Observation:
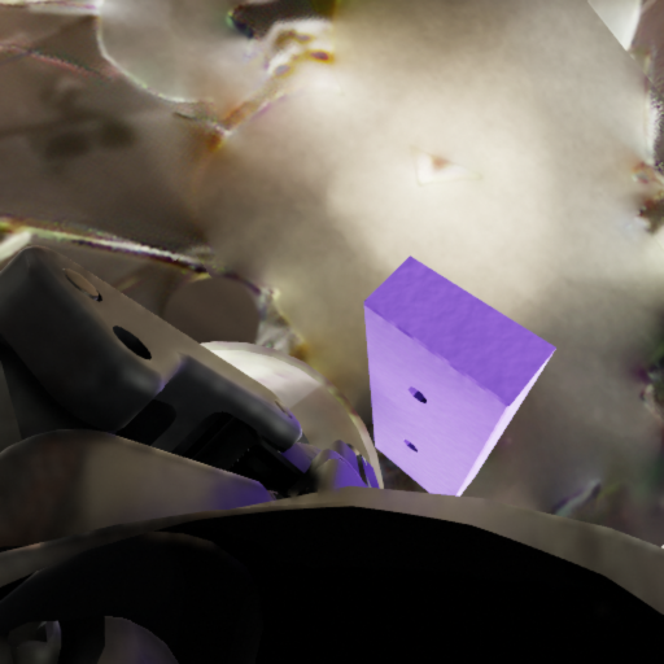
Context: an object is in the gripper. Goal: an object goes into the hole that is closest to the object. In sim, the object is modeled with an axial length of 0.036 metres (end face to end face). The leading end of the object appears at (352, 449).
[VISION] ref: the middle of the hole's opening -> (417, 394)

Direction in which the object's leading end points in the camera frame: [0.63, -0.64, 0.43]
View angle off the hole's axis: 71 degrees
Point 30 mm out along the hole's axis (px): (354, 465)

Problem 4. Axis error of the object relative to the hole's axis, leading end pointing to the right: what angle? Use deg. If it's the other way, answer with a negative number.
-2

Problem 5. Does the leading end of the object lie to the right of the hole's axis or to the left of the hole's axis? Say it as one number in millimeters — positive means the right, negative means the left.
-3.7

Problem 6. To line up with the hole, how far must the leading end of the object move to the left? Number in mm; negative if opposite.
-3.7
